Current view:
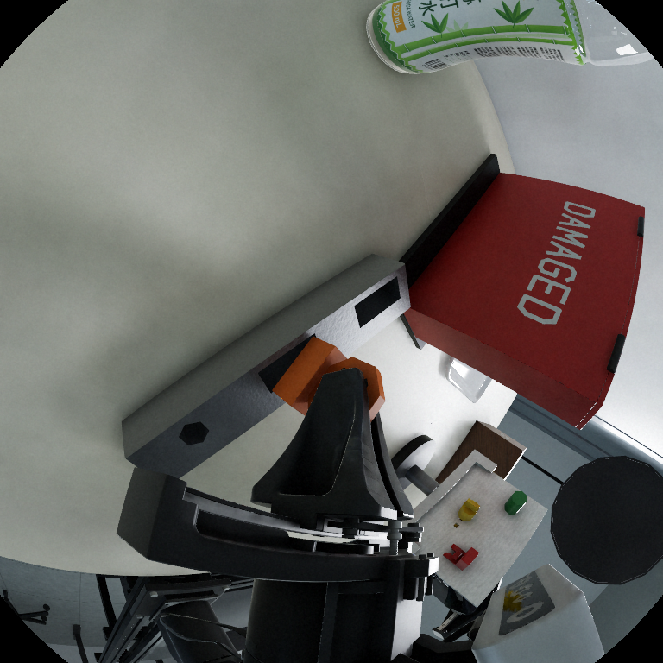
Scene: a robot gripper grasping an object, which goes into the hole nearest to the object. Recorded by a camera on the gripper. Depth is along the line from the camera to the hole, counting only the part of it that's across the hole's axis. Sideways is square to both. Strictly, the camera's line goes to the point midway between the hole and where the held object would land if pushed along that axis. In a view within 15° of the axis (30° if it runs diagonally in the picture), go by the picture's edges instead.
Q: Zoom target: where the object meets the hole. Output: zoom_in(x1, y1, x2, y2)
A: zoom_in(250, 290, 440, 480)
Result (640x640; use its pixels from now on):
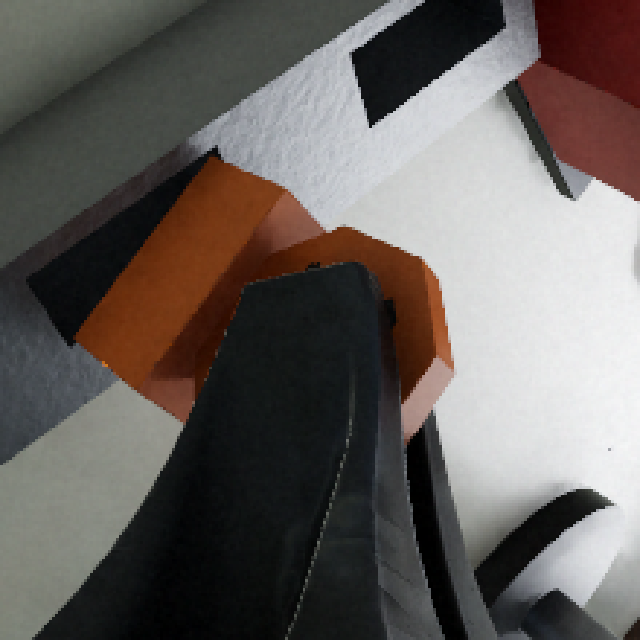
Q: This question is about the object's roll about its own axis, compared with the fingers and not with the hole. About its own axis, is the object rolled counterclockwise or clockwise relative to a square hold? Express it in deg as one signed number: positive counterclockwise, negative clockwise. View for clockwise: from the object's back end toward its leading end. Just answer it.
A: 1
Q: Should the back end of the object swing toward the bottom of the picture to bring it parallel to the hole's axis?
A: yes
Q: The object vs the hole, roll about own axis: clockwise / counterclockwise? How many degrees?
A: counterclockwise, 16°
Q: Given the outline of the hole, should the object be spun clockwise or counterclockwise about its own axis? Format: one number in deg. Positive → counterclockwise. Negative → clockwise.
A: -16
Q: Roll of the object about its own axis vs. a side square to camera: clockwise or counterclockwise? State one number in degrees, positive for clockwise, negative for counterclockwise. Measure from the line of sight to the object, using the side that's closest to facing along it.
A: 7
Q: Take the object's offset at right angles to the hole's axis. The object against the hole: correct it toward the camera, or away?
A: toward the camera
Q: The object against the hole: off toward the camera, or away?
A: away
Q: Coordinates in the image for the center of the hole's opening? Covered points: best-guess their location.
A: (142, 248)
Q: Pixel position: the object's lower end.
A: (172, 271)
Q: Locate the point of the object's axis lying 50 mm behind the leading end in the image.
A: (367, 388)
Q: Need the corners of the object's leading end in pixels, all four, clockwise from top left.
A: (210, 154), (264, 210), (135, 383), (71, 337)
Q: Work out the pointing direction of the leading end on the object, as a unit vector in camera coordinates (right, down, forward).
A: [-0.62, -0.23, 0.75]
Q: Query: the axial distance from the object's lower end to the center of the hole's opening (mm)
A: 4.6 mm
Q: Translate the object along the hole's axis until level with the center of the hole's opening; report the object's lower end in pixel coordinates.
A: (158, 259)
